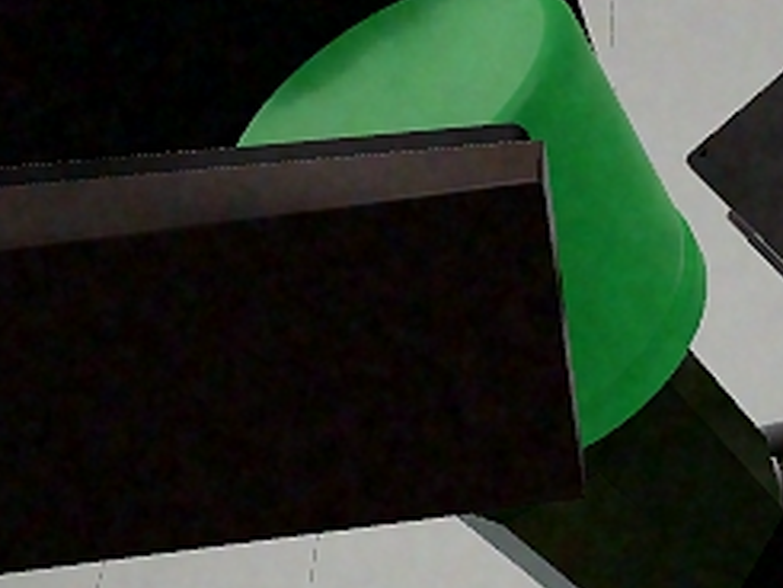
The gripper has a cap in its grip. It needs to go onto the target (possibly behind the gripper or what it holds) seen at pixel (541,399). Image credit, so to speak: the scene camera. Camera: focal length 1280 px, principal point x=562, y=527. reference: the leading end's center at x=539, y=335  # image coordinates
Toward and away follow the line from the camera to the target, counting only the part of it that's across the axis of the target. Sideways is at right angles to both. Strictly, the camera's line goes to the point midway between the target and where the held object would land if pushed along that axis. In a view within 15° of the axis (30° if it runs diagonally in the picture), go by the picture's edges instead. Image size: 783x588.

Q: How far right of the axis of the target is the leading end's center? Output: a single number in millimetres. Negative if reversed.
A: +3.7
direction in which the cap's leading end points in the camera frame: [0.42, 0.57, 0.70]

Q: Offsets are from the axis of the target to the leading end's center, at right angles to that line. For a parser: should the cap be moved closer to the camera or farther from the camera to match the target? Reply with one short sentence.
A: It should be moved closer to the camera.

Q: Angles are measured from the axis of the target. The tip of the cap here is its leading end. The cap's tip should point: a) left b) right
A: b

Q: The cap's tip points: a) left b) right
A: a
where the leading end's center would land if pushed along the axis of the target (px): x=566, y=364
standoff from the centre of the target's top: 4.1 mm
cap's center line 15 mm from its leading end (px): x=453, y=202
